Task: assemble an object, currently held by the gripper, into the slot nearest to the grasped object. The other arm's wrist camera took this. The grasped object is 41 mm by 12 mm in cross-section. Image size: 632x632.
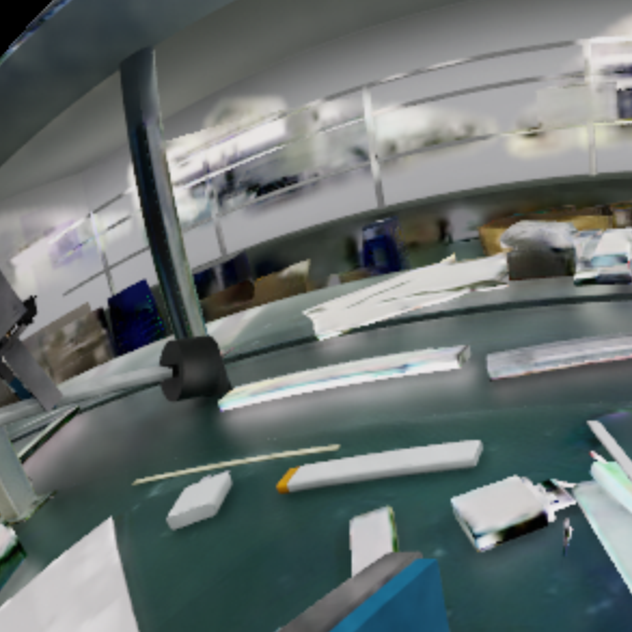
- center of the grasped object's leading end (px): (164, 372)
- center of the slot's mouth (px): (170, 371)
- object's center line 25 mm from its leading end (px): (146, 376)
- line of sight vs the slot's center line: 64 deg

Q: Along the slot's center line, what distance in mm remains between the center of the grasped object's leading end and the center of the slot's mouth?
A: Can't tell exactly at this size: roughly 0 to 20 mm. A closer look would help.
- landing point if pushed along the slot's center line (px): (169, 371)
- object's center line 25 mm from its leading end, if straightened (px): (145, 375)

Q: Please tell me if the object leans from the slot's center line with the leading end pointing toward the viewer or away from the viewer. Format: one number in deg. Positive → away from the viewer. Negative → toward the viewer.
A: 3

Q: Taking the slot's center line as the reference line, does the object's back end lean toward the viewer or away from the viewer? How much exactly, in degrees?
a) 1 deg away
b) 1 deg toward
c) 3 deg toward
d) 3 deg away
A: c

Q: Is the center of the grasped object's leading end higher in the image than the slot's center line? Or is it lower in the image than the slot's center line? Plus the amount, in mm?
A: Unclear from this view: somewhere between 8.0 mm higher and 3.0 mm lower. I'd look again from closer, or from another side.

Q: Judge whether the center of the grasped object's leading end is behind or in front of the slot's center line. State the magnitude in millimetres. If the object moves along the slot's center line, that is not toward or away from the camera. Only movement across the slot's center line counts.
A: Hard to tell from this view: probably between 16.0 mm in front and 9.0 mm behind. A closer look or another angle would help.

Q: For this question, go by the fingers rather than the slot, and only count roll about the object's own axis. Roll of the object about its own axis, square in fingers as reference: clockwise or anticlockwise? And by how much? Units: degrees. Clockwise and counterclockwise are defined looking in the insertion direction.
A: Unclear from this view: probably between 18 deg clockwise and 11 deg anticlockwise. A closer look or another angle would help.

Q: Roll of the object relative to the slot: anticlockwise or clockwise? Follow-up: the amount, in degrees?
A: Unclear from this view: probably between 26 deg clockwise and 2 deg anticlockwise. I'd look again from closer, or from another side.

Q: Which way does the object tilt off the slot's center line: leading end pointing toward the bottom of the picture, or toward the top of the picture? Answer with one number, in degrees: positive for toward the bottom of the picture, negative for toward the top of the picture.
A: -1
